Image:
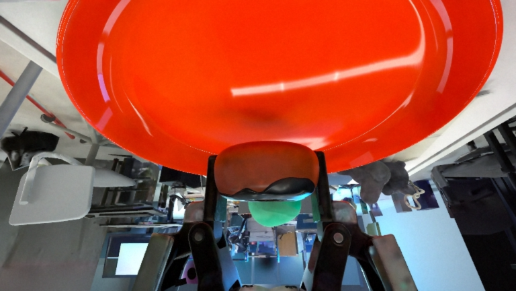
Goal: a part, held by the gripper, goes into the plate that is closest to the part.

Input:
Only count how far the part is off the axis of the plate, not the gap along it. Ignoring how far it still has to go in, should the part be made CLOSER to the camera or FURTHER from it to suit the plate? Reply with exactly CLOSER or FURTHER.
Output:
CLOSER
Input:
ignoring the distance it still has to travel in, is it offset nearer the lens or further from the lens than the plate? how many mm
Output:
further from the lens, 8.4 mm
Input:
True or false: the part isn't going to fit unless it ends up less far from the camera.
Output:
True
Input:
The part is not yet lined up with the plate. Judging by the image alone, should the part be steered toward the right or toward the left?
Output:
Toward the right
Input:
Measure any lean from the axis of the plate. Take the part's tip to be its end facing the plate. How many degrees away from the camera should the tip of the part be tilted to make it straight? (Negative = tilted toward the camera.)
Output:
8.8°
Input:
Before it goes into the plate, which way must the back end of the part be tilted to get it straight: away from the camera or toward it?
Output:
The back end must be tilted 8.8° toward the camera.
